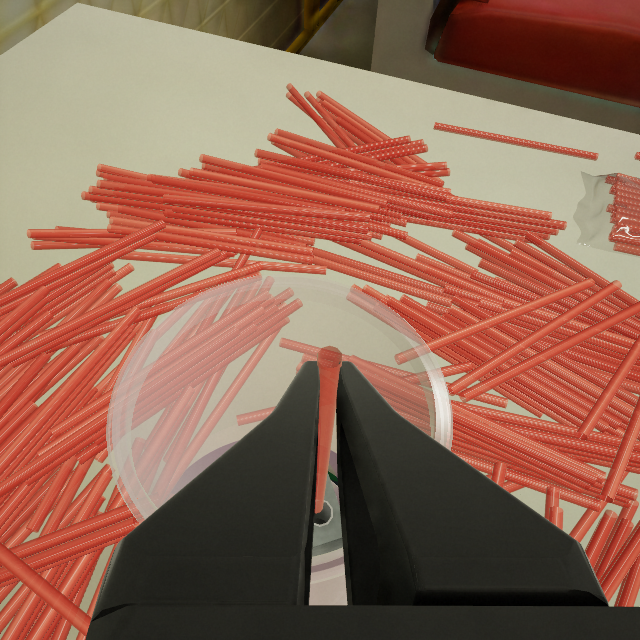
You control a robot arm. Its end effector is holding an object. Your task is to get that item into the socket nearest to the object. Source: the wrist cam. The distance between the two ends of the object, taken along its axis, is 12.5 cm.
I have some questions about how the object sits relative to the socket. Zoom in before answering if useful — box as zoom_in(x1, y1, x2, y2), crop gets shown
zoom_in(250, 460, 350, 560)
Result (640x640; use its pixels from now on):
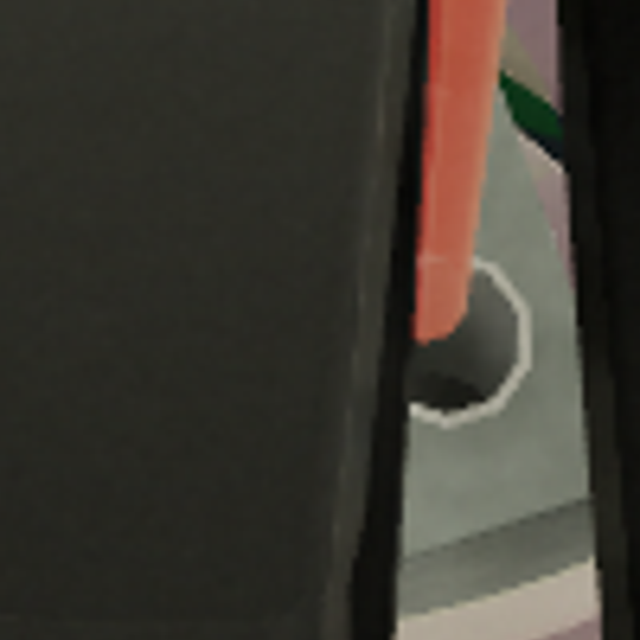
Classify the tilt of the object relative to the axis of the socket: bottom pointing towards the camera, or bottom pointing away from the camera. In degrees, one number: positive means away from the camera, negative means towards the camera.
5
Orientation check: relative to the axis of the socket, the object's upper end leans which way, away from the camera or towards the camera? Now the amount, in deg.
Towards, 5 degrees
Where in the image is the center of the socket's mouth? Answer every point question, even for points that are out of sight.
(446, 336)
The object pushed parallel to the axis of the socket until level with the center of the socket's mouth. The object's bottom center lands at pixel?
(419, 338)
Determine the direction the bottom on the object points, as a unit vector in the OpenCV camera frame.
[-0.03, 0.53, 0.85]
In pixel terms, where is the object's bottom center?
(423, 296)
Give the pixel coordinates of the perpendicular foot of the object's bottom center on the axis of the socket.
(450, 293)
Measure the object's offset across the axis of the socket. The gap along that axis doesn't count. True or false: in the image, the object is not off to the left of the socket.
False
